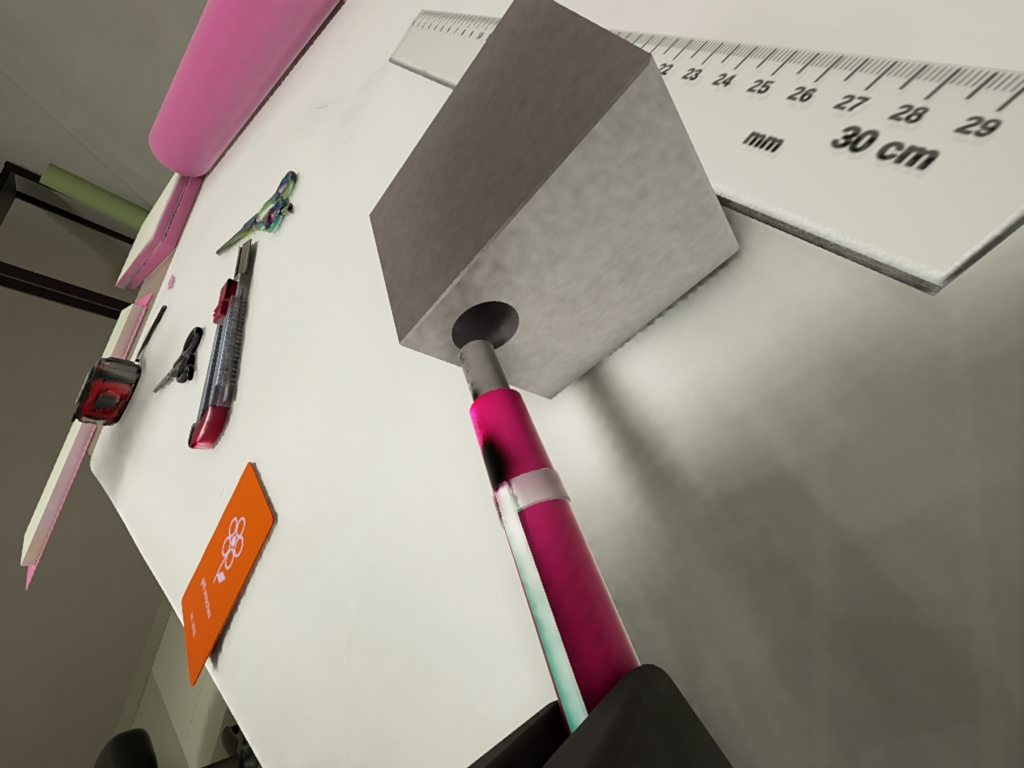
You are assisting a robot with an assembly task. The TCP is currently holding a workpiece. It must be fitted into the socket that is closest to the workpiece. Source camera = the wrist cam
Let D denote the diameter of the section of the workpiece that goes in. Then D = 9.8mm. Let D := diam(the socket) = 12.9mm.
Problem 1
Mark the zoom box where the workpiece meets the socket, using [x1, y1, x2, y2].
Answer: [370, 290, 610, 530]
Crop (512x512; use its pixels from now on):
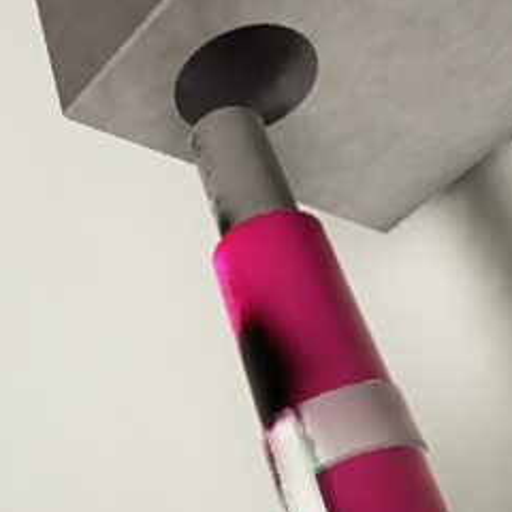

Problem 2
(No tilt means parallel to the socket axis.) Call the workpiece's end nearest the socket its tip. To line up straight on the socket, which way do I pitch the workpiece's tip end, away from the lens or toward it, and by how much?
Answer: Toward the lens, 2°

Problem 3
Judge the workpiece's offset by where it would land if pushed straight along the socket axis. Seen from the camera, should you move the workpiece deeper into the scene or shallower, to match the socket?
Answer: Shallower

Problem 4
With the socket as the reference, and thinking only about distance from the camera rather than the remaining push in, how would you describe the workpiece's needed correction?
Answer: Closer to the camera

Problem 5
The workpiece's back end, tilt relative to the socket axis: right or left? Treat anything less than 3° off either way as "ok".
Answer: ok

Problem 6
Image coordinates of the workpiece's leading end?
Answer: [224, 130]

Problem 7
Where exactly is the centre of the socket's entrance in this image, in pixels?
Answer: [247, 83]

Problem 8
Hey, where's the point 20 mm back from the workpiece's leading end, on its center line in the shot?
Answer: [293, 315]

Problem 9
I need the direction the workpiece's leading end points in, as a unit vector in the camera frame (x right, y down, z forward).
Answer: [-0.32, -0.75, 0.58]

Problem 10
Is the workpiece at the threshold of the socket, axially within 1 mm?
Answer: yes

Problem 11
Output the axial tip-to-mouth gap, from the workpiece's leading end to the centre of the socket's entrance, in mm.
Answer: 0.2

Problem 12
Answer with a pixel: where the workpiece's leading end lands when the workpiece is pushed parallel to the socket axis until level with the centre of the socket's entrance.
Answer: [224, 129]

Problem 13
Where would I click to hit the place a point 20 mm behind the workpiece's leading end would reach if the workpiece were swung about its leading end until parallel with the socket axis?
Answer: [296, 318]
